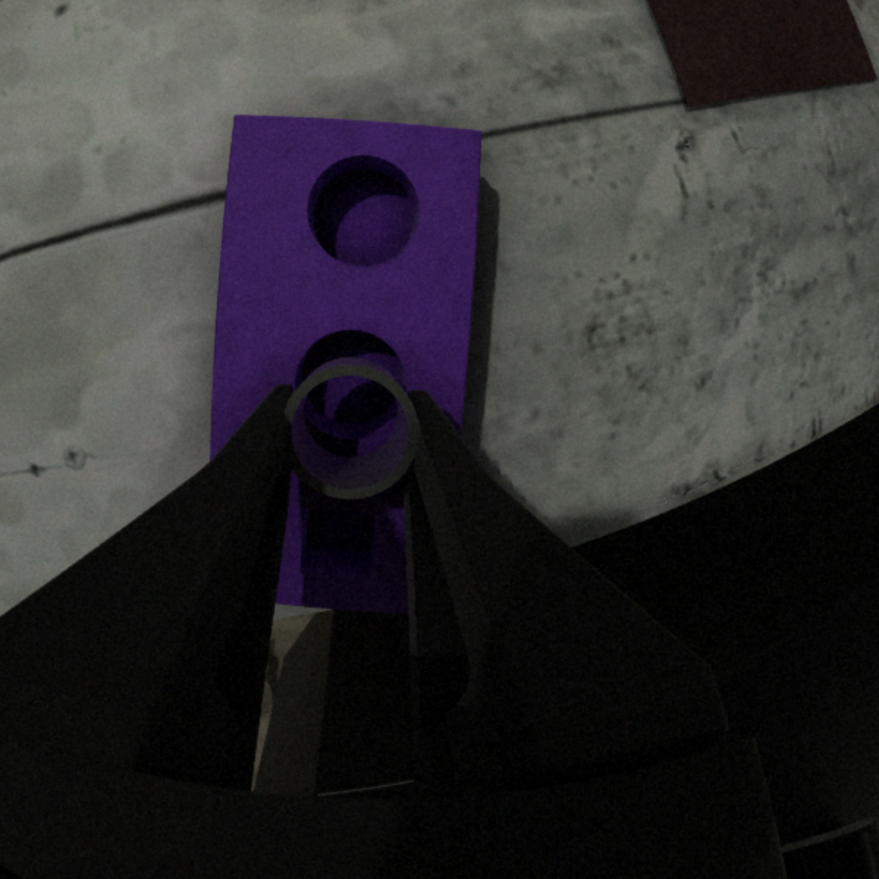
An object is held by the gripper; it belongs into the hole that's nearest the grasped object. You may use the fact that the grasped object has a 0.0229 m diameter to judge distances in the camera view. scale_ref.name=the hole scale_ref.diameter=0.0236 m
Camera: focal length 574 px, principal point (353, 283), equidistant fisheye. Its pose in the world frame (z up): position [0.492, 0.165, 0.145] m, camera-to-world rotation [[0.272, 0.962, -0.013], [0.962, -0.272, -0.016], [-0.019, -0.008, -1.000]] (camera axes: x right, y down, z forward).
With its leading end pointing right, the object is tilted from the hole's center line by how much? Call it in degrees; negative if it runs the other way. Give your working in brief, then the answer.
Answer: Leading end at (350, 412)
20 mm back along its center line: (349, 429)
If it were straight, that would be at (347, 436)
The difference has a component of 2.0 px right
At about 5.8 px/mm, that's 2.0 / 5.8 = 0.3 mm
Its rear end leans asin(0.3 / 20) = 1° that way, so its leading end points left
So: -1
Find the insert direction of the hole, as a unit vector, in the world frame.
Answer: [0.00, 0.00, -1.00]
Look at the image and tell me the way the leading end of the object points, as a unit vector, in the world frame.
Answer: [0.06, -0.03, -1.00]
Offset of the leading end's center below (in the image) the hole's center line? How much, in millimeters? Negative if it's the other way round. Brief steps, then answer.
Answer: Leading end at (350, 412), hole at (350, 385)
Gap along the axis ≈ 3.2 mm
Pushed straight in, it lands at (351, 408)
Its miss has a component of 23.3 px down in the image
Scale that way ≈ 4.61 px/mm
Offset = 23.3 / 4.61 = 5.1 mm
So: 5.1
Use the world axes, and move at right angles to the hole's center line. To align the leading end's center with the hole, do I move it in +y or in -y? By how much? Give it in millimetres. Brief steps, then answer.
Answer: Move right ≈ -0.1 mm, along [0.27, 0.96, 0.00]
Move down in the image ≈ -5.1 mm, along [0.96, -0.27, 0.00]
y: -0.1 × 0.96 + -5.1 × -0.27 = 1.3 mm
So: +y, 1.3 mm
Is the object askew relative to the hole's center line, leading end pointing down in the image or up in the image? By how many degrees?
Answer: Down, 4 degrees
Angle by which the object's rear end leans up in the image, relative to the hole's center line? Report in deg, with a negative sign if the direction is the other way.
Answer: 4
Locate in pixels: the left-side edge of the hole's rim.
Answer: (294, 385)
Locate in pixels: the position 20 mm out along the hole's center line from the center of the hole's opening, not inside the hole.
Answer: (347, 404)
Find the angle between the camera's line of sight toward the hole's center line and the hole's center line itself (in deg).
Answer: 10 degrees
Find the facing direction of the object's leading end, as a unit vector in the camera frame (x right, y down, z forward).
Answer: [0.00, 0.08, 1.00]
